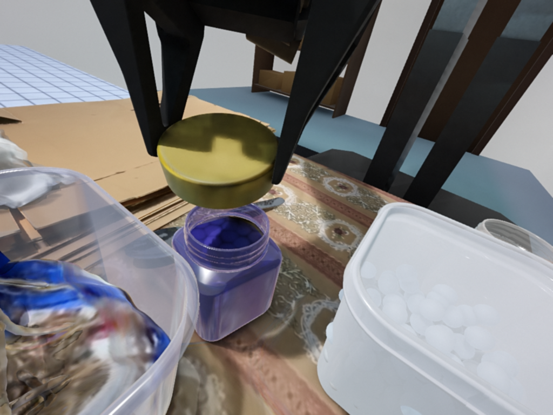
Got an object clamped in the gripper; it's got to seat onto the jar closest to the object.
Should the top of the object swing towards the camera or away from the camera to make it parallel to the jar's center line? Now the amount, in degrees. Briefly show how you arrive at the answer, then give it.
Bottom at [223, 167]
10 mm back along its center line: [222, 152]
If it were straight, that would be at [224, 149]
The difference has a component of 1.9 px towards the camera
At about 0.82 px/mm, that's 1.9 / 0.82 = 2.3 mm
Its top leans asin(2.3 / 10) = 13° that way, so its bottom points away from the camera
Answer: 13 deg away
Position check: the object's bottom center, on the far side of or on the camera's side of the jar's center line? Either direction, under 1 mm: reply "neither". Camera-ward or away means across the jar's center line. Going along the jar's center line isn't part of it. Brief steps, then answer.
Bottom at [223, 167], jar at [229, 220]
Gap along the axis ≈ 36.5 mm
Pushed straight on, it lands at [222, 220]
Its miss has a component of 0.3 px towards the camera
Scale that way ≈ 1.03 px/mm
Offset = 0.3 / 1.03 = 0.3 mm
Answer: neither
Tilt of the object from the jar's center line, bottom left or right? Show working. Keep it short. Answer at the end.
Bottom at [223, 167]
10 mm back along its center line: [222, 152]
If it were straight, that would be at [224, 149]
The difference has a component of 1.5 px left
At about 2.06 px/mm, that's 1.5 / 2.06 = 0.7 mm
Its top leans asin(0.7 / 10) = 4° that way, so its bottom points right
Answer: right
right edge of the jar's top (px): [269, 221]
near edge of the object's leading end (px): [222, 209]
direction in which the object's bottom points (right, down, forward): [-0.12, 0.63, 0.77]
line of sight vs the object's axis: 49 deg
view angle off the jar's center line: 50 deg
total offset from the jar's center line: 4.1 mm
